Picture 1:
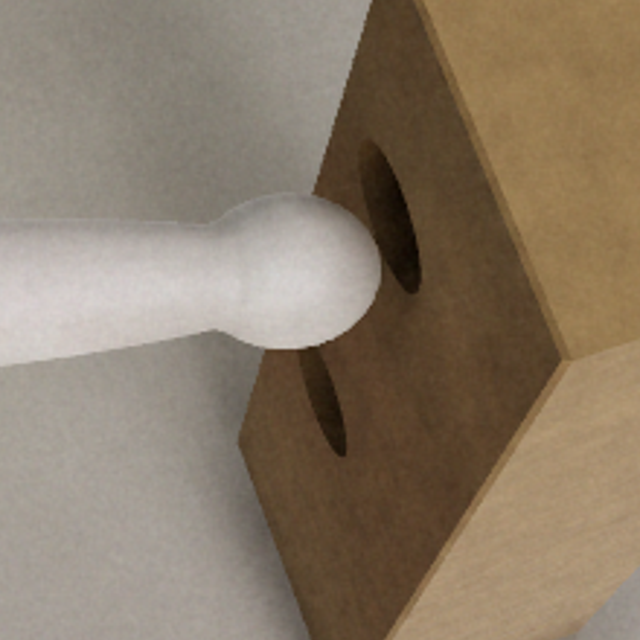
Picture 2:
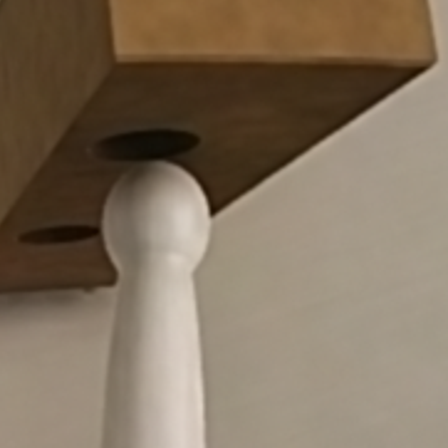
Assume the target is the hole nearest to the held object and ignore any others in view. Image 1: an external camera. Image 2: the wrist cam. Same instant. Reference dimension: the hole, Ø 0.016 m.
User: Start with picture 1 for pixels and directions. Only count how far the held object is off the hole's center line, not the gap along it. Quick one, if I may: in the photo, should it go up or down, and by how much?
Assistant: Up, 4.1 mm
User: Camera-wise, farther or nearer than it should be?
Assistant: Farther
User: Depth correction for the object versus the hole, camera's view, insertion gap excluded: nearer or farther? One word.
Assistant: nearer
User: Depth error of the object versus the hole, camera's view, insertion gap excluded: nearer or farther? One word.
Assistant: farther
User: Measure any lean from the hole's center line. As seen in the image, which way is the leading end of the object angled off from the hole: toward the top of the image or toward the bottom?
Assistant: bottom
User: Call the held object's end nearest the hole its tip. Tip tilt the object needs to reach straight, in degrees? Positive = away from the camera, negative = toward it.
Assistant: -8°
